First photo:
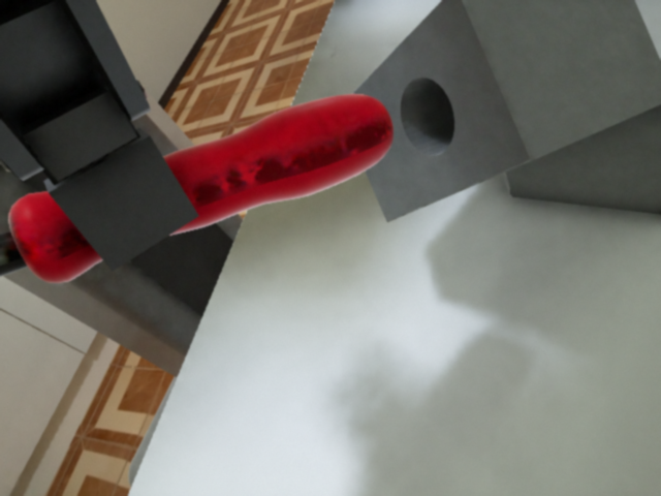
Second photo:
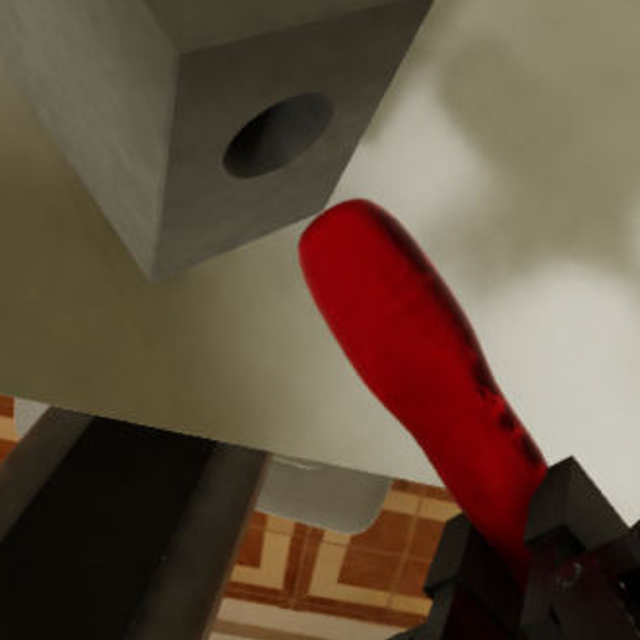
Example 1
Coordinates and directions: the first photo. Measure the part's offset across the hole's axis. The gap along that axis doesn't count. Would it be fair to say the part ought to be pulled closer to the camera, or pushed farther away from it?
pushed

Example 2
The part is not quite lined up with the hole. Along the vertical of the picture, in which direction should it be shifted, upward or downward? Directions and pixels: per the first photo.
Downward

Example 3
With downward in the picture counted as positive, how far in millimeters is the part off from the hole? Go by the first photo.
-2.0 mm

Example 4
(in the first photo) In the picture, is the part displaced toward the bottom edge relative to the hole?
No
